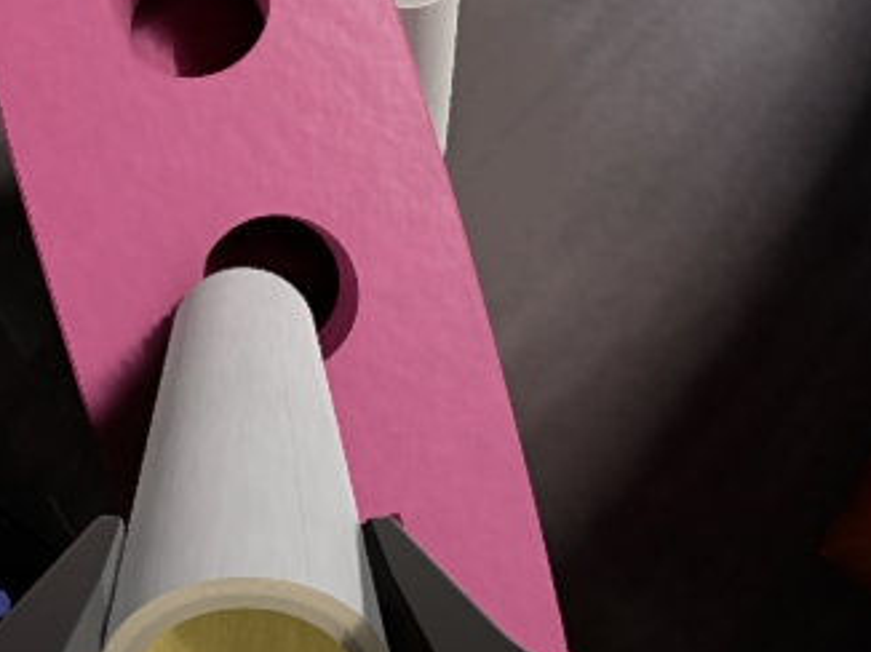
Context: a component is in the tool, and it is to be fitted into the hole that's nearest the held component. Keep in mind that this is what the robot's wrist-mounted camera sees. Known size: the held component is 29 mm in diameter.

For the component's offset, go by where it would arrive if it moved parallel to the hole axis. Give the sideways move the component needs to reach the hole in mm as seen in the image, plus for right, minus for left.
+7.2 mm
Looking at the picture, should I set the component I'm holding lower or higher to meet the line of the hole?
higher
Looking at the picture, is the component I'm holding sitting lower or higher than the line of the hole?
lower
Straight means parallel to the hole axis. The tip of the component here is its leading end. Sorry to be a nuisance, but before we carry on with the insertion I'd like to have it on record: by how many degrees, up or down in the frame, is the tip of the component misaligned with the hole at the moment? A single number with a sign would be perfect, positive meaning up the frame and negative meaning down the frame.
+12°
